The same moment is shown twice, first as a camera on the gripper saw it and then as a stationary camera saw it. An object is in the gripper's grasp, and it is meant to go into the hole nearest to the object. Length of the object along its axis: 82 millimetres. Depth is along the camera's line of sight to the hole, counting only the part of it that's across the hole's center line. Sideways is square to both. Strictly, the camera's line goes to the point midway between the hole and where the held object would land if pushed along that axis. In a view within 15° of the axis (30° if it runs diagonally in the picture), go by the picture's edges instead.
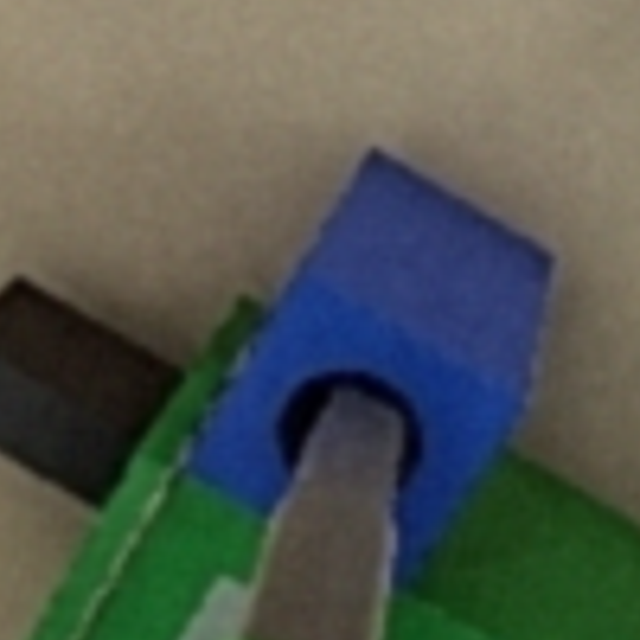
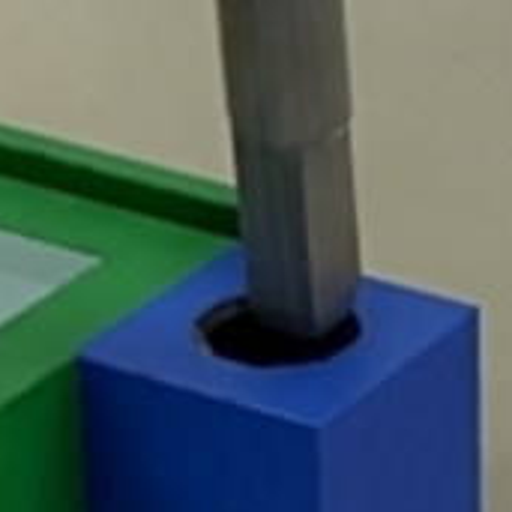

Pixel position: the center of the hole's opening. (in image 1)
(349, 438)
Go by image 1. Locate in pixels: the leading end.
(357, 419)
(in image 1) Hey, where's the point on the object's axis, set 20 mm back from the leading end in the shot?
(336, 514)
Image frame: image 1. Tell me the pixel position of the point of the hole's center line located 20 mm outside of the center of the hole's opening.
(314, 524)
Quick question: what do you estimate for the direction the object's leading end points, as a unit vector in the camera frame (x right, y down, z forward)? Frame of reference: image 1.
[0.09, -0.44, 0.90]
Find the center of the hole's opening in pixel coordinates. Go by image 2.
(277, 328)
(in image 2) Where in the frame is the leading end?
(307, 319)
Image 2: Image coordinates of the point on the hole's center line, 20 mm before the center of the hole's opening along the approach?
(271, 134)
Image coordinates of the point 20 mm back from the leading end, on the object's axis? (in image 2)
(290, 131)
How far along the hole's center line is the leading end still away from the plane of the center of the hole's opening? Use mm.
1.5 mm
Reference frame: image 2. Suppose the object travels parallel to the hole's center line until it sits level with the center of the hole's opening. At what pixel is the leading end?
(307, 334)
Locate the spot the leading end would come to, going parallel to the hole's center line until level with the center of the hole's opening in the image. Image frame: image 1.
(360, 414)
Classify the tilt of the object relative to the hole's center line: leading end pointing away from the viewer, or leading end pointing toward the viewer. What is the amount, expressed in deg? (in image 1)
1 degree toward
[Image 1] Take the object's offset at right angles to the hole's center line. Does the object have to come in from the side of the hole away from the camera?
No
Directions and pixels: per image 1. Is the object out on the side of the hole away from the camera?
No
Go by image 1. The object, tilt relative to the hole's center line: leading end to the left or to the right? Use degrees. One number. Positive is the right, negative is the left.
-4
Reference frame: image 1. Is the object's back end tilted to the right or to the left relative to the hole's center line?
Right
